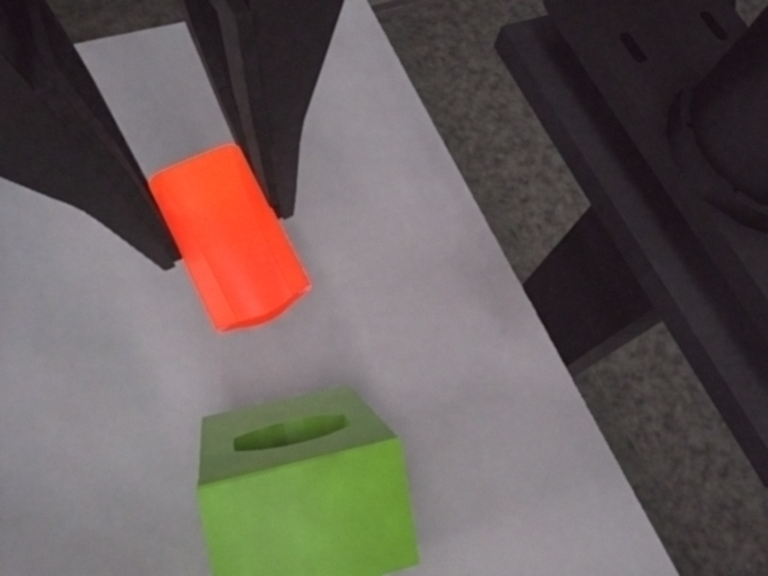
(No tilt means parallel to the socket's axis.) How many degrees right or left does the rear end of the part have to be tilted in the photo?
16° right.
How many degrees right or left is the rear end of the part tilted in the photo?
16° left.
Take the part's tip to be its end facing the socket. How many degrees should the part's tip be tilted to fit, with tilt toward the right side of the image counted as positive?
-16°
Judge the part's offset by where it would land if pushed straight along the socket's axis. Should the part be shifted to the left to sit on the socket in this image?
No
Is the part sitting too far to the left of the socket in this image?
Yes
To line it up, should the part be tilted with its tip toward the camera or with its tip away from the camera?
Tilt it 15° with its tip away from the camera.
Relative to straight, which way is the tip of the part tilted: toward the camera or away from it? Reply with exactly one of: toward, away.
toward
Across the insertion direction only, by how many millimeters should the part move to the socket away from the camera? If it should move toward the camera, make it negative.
-9 mm
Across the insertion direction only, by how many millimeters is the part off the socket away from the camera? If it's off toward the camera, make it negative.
+9 mm
